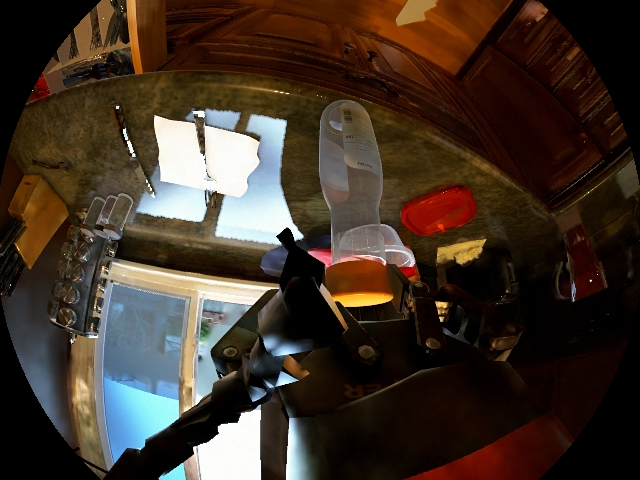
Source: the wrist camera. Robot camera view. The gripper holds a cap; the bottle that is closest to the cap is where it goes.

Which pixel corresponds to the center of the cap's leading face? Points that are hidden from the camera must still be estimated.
(355, 270)
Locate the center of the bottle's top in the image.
(359, 265)
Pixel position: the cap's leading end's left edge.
(325, 272)
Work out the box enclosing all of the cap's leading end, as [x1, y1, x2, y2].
[325, 259, 385, 278]
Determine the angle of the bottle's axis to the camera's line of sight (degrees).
71
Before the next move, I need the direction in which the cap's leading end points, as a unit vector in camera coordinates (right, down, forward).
[0.00, -0.90, 0.43]
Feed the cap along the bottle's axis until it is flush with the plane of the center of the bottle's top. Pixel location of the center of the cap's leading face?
(355, 266)
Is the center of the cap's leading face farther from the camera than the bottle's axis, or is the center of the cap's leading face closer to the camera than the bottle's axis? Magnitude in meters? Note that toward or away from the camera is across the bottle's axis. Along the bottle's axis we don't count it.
Unclear from this view: probably between 0.0020 m closer and 0.0080 m farther. I'd look again from closer, or from another side.
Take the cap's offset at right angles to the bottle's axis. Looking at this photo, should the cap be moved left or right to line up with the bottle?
It should be moved right.
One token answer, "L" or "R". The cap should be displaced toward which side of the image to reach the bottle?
R
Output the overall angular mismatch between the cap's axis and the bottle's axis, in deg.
1
